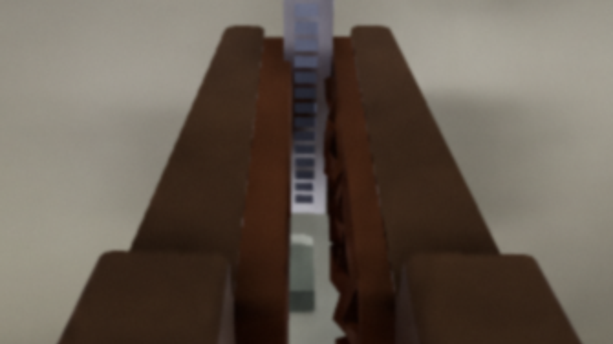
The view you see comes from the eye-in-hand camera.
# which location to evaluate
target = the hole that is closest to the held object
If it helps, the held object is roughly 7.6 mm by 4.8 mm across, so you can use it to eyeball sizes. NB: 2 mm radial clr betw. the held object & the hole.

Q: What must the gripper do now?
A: Tilt the held object's rear end 9.0° to the left and 7.1° nearer to the camera, pivoting on its leading end. Shift the held object 0.006 m to the left. Then guide it straight in.
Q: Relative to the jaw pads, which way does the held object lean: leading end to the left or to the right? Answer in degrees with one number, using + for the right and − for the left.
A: 0.0
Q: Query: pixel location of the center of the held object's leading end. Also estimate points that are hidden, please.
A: (305, 190)
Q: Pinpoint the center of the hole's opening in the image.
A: (283, 272)
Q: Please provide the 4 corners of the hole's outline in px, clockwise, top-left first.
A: (255, 236), (313, 233), (314, 311), (251, 314)
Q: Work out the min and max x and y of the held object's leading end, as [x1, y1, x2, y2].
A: [285, 167, 325, 214]
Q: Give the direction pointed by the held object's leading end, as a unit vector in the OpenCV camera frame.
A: [0.01, 0.83, 0.55]
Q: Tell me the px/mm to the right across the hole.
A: 7.0
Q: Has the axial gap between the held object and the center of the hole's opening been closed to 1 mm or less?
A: no
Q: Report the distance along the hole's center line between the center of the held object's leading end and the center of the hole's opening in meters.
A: 0.017 m
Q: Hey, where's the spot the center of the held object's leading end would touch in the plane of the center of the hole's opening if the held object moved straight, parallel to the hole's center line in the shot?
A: (319, 257)
